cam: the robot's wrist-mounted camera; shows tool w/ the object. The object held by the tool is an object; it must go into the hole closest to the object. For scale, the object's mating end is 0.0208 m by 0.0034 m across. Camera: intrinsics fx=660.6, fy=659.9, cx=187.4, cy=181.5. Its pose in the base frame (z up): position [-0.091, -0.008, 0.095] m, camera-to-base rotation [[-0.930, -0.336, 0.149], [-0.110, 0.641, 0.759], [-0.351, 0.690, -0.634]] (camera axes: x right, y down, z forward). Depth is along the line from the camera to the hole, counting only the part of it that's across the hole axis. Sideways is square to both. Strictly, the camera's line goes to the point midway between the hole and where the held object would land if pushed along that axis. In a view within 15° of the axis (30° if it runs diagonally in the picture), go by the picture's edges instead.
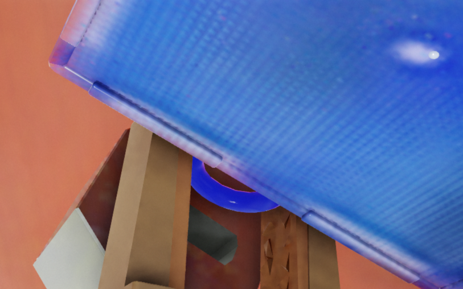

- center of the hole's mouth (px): (185, 220)
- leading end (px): (210, 196)
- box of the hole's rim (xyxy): [131, 176, 237, 264]
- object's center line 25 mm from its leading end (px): (280, 134)
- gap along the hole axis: 13.0 mm
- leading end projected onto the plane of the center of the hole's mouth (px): (180, 224)
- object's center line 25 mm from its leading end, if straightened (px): (282, 128)
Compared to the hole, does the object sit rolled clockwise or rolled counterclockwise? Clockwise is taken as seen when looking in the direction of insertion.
counterclockwise
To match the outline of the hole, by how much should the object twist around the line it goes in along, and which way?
Clockwise, 5°.
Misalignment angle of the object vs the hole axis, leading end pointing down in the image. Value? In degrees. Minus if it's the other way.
-1
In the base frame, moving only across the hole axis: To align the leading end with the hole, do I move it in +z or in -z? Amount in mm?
1.6 mm -z
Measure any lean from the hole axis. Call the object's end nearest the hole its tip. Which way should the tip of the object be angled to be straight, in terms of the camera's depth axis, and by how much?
Toward the camera, 3°
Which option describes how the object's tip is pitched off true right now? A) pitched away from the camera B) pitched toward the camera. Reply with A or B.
A
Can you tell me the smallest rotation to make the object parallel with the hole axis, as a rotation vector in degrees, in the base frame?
[3, -1, 0]
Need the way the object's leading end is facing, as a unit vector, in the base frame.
[0.38, 0.92, -0.06]
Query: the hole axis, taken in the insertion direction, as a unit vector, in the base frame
[0.38, 0.92, 0.00]
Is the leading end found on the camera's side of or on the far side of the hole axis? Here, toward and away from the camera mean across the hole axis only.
camera's side
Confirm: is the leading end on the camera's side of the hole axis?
yes
